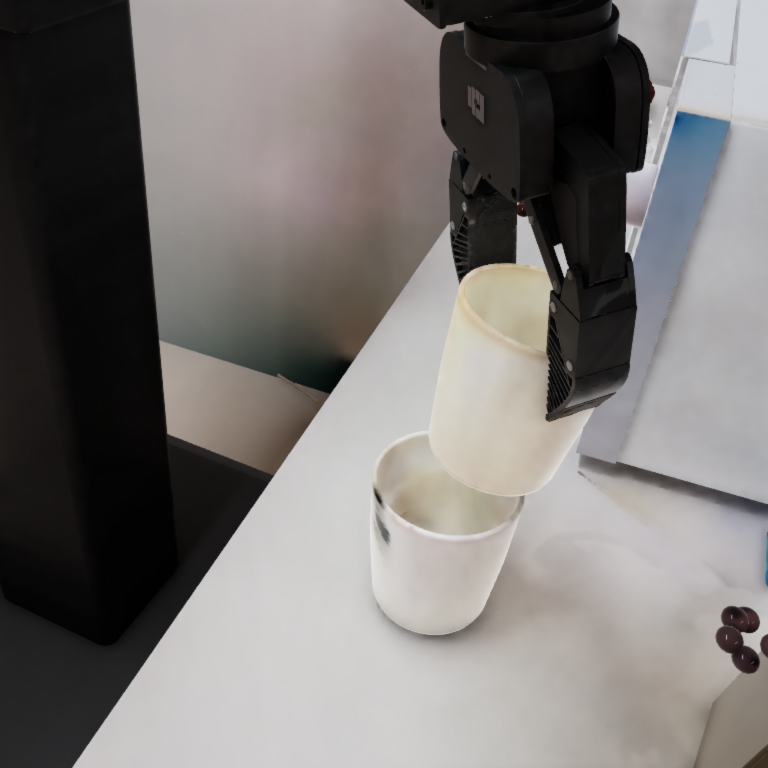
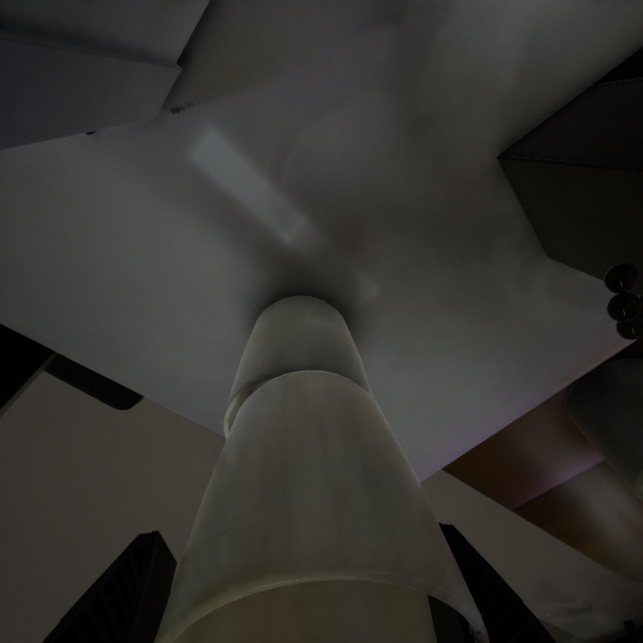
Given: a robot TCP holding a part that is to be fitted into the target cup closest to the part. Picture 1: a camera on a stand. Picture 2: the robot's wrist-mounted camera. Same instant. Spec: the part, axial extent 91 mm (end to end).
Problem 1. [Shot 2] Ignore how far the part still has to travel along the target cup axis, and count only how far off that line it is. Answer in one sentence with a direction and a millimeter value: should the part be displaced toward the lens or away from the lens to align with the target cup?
It should be displaced 19.3 mm away from the lens.
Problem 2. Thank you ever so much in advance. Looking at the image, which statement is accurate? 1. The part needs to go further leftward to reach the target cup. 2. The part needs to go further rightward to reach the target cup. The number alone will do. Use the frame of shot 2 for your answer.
1
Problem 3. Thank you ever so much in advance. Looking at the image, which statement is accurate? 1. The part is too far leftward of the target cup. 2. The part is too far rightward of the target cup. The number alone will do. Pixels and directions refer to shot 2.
2
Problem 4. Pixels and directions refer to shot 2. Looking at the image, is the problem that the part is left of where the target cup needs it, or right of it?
It's right of it.
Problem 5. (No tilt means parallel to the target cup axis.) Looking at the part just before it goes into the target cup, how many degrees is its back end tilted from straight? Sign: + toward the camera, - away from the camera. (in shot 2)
+8°
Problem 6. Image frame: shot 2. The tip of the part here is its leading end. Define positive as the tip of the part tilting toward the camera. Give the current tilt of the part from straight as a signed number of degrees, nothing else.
-8
